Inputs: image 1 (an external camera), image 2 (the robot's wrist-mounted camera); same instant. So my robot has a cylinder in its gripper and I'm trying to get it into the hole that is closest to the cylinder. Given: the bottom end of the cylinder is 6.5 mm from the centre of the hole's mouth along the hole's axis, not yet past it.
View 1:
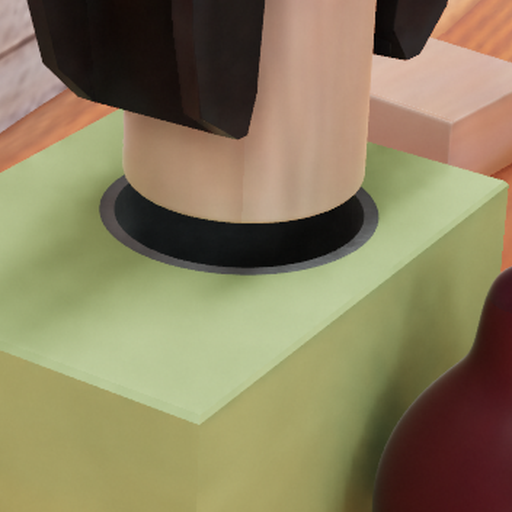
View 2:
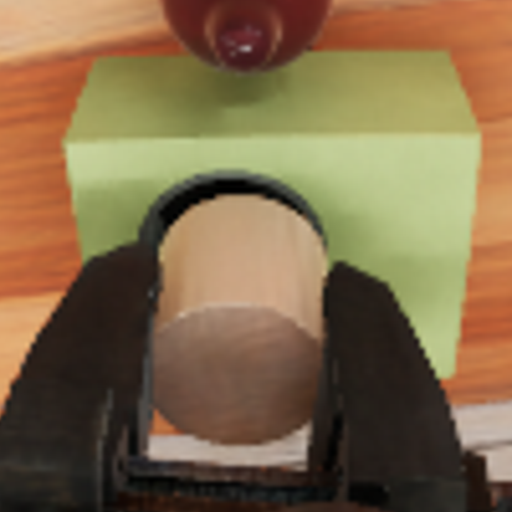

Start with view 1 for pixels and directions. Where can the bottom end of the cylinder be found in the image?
(243, 171)
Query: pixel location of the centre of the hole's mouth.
(239, 209)
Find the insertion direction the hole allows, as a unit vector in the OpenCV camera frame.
[-0.05, 0.92, 0.40]
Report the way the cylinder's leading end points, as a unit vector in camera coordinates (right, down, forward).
[-0.05, 0.92, 0.40]
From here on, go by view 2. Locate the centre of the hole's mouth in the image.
(232, 252)
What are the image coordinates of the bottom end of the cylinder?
(242, 265)
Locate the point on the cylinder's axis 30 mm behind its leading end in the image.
(235, 380)
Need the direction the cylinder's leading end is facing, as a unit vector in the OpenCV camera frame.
[0.16, -0.62, 0.77]
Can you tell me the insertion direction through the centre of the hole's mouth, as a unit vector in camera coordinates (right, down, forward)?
[0.16, -0.62, 0.77]
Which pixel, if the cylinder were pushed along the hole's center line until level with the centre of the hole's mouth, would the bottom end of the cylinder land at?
(243, 244)
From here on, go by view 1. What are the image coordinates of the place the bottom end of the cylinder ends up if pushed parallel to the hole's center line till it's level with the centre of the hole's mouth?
(241, 219)
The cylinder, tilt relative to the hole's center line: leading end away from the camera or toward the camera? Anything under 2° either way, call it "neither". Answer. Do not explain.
neither
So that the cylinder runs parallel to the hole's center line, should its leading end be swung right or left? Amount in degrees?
right, 0.1°
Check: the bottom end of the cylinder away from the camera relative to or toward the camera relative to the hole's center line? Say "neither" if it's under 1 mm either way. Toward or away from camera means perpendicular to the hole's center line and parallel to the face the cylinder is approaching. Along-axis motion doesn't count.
toward
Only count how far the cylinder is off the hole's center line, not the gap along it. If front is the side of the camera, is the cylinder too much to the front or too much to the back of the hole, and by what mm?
Too much to the front, 3 mm.
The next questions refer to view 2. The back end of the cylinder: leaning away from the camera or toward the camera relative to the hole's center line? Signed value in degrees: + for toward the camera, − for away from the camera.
0.1
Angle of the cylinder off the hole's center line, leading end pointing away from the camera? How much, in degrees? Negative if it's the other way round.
0.1
